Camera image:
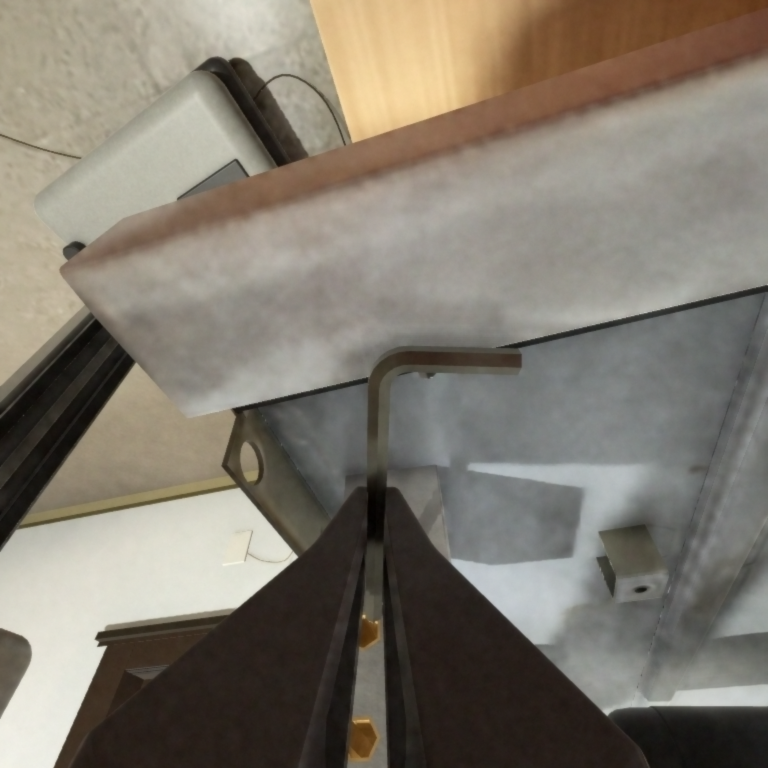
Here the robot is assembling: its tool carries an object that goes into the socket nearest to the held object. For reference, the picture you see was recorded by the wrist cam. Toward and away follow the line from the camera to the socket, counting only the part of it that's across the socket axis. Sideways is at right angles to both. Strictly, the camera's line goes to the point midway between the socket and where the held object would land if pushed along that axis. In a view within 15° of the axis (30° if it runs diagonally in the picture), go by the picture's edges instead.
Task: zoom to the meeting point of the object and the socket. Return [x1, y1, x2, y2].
[300, 510, 450, 660]
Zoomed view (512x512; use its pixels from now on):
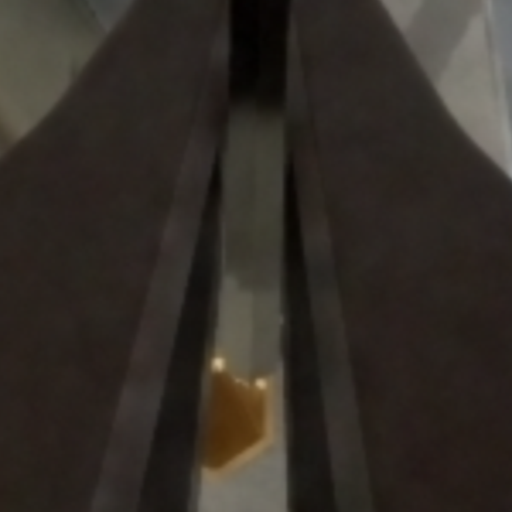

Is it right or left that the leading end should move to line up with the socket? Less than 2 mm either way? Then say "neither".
Left

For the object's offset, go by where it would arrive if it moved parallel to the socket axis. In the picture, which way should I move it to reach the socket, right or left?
left

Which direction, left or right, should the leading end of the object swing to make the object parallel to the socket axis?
Right

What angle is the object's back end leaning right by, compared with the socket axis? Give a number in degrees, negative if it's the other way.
16

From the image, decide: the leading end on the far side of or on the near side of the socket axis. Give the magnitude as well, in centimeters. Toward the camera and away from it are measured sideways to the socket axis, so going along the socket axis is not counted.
Far side, 0.22 cm

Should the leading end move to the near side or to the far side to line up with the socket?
Near side

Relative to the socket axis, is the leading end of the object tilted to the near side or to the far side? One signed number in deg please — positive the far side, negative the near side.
-5

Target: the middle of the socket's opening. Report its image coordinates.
(215, 412)

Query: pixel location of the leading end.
(250, 355)

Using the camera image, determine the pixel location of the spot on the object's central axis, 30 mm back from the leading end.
(262, 105)

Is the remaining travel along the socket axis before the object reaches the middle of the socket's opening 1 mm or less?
Yes

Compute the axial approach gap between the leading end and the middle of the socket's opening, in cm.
0.07 cm

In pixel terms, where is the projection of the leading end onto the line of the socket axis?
(214, 409)

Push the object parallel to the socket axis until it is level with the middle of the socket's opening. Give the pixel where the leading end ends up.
(252, 359)
